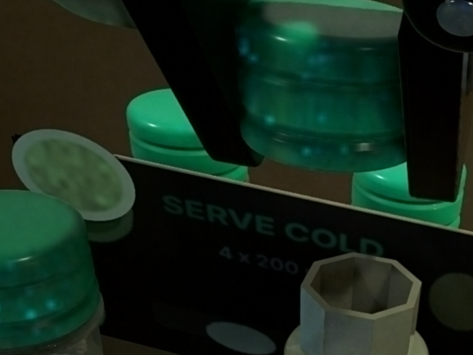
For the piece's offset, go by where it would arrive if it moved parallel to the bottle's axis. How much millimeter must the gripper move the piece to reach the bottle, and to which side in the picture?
5.7 mm to the right
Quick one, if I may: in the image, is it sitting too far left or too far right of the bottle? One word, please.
left
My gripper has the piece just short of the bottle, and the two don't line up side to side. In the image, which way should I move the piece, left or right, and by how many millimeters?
Right, 5.7 mm
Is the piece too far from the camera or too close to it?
Too close to the camera, by 2.7 mm.
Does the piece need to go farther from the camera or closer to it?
Farther from the camera, by 2.7 mm.
